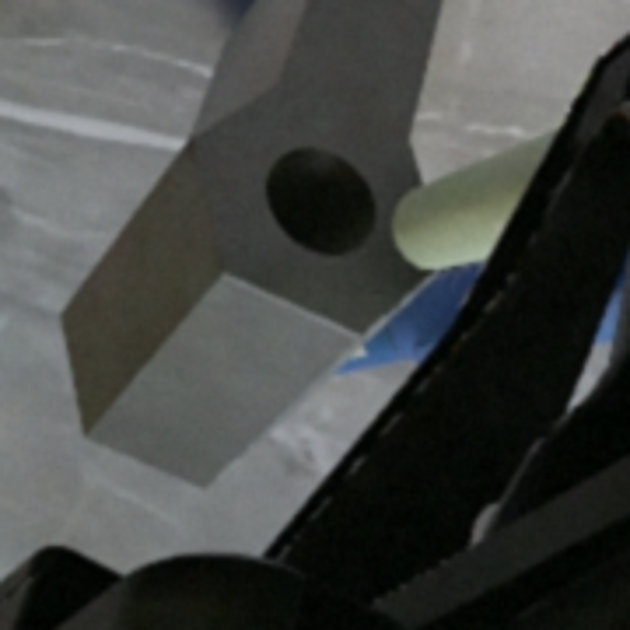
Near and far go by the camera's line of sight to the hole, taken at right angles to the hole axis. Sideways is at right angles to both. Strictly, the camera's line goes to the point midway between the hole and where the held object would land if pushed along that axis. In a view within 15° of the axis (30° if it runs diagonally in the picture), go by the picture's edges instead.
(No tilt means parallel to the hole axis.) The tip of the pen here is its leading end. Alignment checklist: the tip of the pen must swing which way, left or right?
right
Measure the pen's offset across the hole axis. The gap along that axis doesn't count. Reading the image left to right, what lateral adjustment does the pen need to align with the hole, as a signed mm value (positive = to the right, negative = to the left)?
-11 mm
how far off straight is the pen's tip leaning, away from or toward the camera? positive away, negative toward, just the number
+15°
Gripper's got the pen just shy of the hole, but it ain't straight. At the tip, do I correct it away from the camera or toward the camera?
Toward
